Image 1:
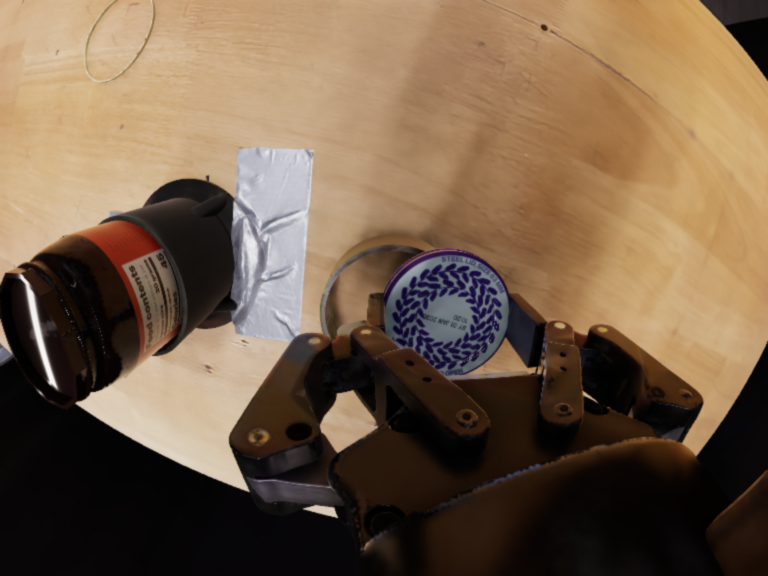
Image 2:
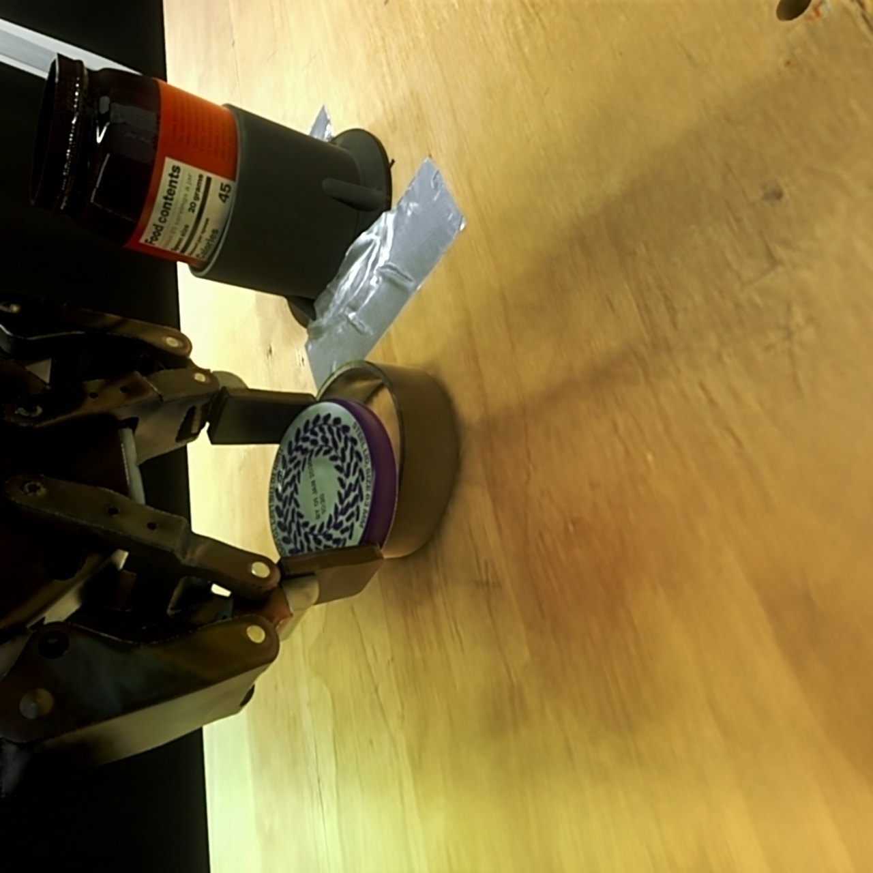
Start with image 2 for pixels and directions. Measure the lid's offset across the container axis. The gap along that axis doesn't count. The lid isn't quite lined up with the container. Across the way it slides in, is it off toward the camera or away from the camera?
toward

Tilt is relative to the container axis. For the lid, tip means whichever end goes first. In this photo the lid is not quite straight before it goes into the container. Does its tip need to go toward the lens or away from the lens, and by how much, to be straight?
Toward the lens, 5°

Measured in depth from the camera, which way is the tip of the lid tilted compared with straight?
Away from the camera

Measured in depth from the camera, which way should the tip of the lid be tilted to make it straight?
Toward the camera

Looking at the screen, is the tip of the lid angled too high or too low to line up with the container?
Too low

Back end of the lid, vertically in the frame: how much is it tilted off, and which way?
2°, up

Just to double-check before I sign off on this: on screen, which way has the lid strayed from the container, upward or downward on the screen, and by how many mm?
Downward, 12.1 mm

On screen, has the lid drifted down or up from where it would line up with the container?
Down
